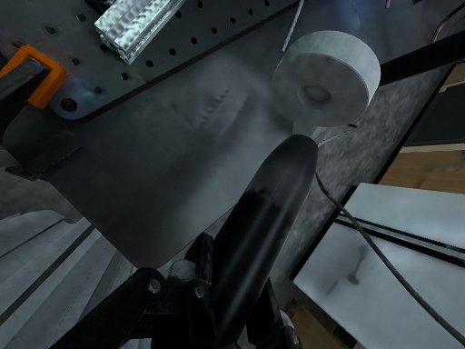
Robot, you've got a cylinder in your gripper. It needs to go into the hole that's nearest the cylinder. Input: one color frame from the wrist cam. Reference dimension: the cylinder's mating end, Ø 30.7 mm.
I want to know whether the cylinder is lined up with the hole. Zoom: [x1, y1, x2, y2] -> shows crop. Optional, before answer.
[195, 30, 465, 300]
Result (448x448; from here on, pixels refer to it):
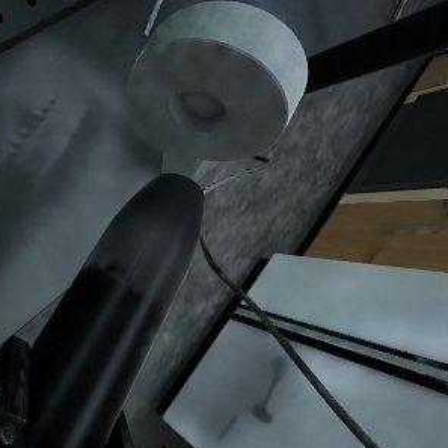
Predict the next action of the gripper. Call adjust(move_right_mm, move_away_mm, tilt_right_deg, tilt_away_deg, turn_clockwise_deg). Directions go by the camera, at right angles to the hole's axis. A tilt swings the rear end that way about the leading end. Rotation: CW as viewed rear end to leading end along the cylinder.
adjust(-11.4, 11.1, 0, 10, 0)
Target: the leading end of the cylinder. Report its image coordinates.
(178, 189)
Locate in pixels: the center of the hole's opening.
(196, 111)
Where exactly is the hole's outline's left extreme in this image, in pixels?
(170, 100)
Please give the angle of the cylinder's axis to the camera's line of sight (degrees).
52.8°
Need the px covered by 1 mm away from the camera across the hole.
1.3
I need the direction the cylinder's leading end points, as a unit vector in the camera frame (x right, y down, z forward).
[0.53, -0.78, 0.33]
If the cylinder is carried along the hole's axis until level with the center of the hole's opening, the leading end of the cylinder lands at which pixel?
(225, 106)
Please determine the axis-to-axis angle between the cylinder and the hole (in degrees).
10.4°
